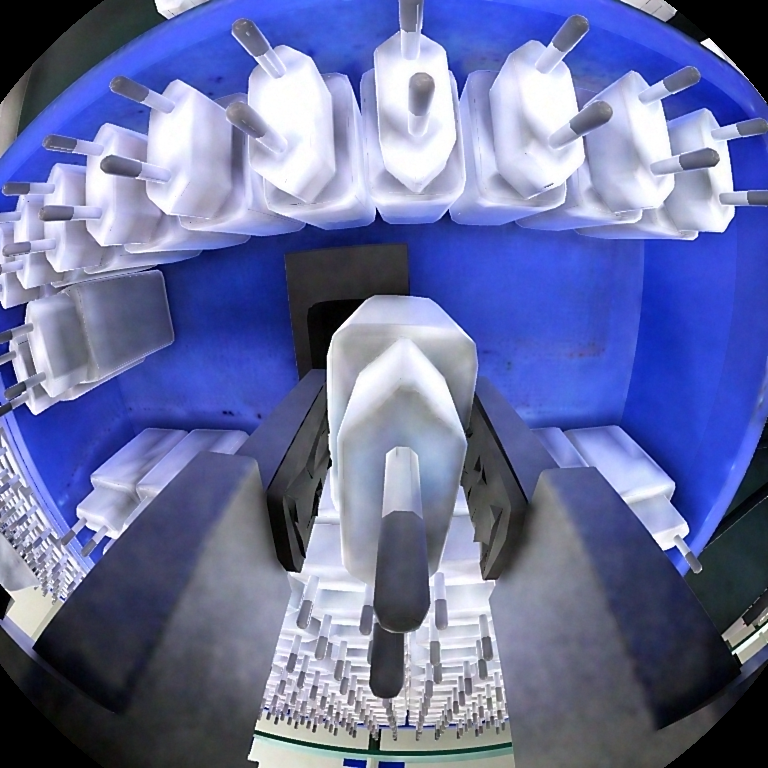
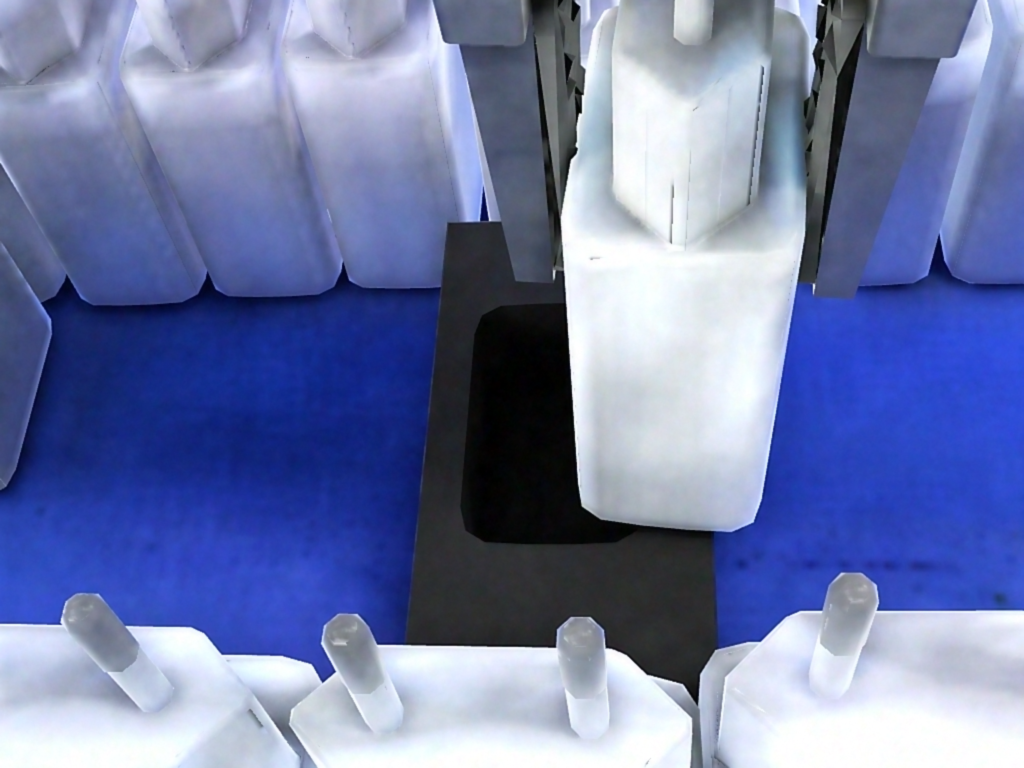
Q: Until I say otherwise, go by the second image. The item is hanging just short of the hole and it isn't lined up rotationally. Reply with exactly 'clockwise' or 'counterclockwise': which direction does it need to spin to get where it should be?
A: counterclockwise
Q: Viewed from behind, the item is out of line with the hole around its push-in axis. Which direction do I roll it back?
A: Counterclockwise
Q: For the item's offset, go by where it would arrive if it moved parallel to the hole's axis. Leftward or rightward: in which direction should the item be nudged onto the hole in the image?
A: Leftward
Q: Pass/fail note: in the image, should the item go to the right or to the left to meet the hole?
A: To the left
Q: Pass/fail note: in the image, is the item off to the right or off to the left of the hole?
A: Off to the right
